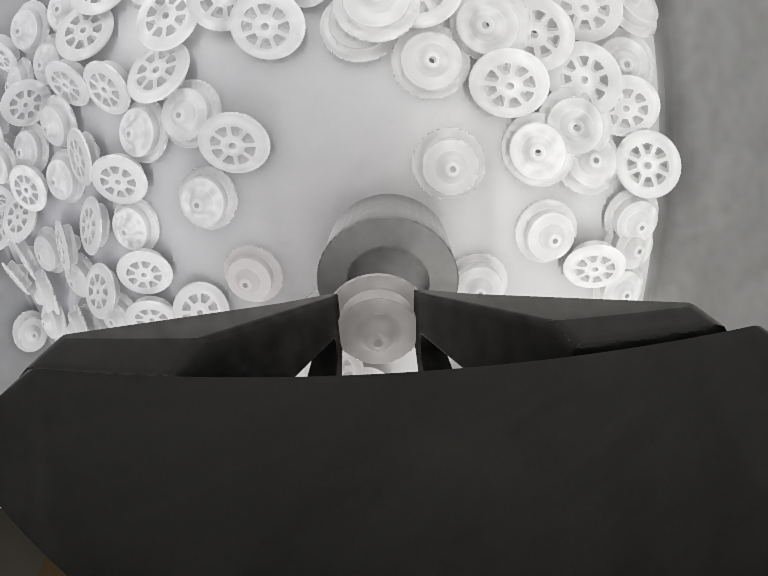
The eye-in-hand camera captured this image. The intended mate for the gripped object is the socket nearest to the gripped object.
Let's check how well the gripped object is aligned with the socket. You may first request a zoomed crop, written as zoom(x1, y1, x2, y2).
zoom(280, 160, 550, 430)
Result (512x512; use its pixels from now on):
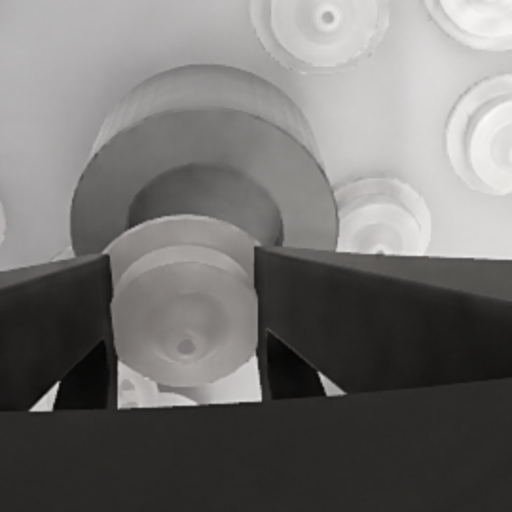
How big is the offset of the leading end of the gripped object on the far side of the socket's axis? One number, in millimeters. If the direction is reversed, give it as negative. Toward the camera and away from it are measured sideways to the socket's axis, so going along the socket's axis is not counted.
-5.9
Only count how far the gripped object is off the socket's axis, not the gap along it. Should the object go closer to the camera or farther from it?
Farther
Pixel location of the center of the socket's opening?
(203, 236)
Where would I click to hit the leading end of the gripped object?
(184, 299)
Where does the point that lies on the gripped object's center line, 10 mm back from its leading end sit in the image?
(186, 340)
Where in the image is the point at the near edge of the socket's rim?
(208, 162)
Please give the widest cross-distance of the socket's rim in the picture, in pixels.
160
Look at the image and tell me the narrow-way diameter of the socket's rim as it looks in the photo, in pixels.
140
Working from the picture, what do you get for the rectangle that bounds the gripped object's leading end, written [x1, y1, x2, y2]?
[86, 210, 282, 376]
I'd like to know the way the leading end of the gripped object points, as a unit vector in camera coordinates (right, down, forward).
[-0.03, -0.48, 0.88]
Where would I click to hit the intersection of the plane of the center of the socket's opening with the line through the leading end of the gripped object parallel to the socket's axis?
(191, 207)
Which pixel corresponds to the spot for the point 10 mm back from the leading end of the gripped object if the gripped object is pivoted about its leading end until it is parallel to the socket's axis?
(181, 340)
